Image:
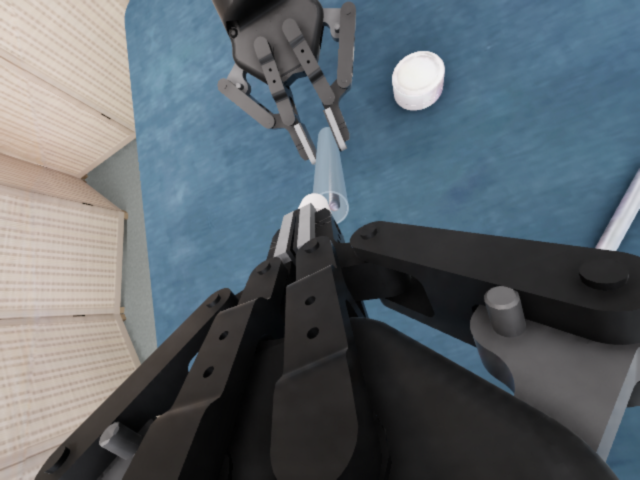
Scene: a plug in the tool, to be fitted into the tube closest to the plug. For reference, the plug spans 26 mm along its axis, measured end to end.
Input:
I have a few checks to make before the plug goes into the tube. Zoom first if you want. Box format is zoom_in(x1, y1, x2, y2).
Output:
zoom_in(260, 150, 370, 260)
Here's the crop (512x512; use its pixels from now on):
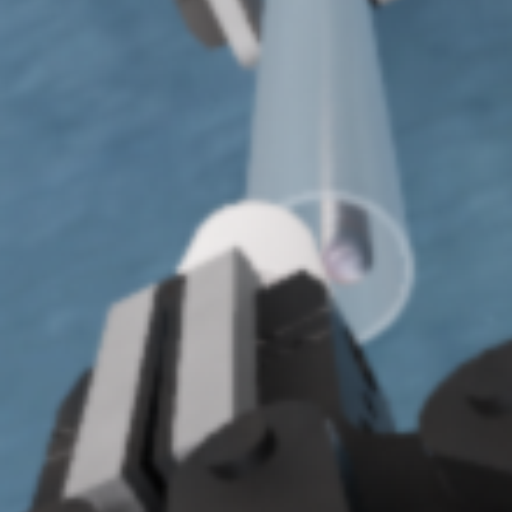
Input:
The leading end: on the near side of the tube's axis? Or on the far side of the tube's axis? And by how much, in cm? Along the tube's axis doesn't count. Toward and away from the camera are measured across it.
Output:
0.24 cm to the near side
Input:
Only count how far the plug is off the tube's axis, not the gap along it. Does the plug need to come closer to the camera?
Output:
No.
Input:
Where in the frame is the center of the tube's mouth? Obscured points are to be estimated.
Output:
(326, 274)
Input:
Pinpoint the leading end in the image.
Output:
(254, 261)
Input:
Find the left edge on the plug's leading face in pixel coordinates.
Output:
(189, 260)
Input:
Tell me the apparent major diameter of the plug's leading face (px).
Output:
130
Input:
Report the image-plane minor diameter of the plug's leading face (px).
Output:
119
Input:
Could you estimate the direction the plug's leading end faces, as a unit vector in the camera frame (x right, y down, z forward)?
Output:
[0.01, -0.49, 0.87]
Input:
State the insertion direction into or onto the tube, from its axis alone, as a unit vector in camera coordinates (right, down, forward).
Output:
[0.01, -0.51, 0.86]
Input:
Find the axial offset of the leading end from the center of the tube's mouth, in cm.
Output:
0.17
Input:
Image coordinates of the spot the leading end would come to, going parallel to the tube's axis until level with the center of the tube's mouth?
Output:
(254, 255)
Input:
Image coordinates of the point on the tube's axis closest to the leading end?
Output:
(326, 280)
